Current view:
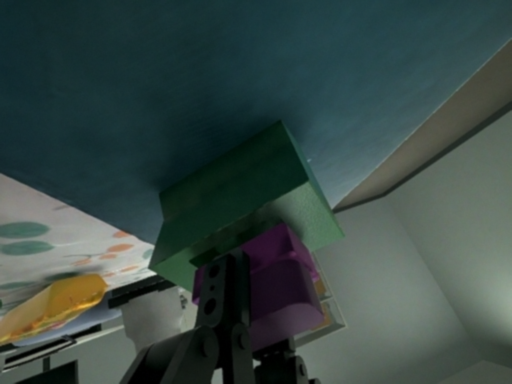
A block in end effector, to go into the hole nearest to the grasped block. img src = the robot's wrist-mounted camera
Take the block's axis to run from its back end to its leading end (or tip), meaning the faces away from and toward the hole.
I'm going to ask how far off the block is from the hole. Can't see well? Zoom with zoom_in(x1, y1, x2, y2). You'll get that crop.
zoom_in(130, 170, 330, 370)
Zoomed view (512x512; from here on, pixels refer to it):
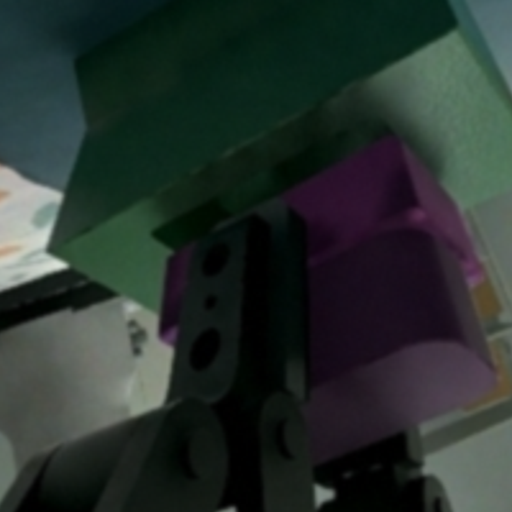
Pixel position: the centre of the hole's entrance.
[296, 213]
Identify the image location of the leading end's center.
[312, 233]
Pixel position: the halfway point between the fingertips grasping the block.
[307, 287]
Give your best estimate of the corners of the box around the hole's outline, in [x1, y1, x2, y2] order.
[146, 111, 446, 292]
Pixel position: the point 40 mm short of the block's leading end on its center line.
[334, 417]
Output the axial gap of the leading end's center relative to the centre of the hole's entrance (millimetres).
7 mm
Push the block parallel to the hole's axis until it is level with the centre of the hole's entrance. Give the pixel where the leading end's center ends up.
[310, 210]
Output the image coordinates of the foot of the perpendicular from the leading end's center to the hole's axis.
[298, 236]
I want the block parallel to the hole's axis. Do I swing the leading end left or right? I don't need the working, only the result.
right
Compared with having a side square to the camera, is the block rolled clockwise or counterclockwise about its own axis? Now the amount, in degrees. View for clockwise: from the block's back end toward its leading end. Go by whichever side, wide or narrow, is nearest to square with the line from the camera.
counterclockwise, 30 degrees
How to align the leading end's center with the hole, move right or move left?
left
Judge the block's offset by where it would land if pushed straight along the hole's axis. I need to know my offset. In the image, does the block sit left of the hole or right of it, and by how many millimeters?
Right of it, 3 mm
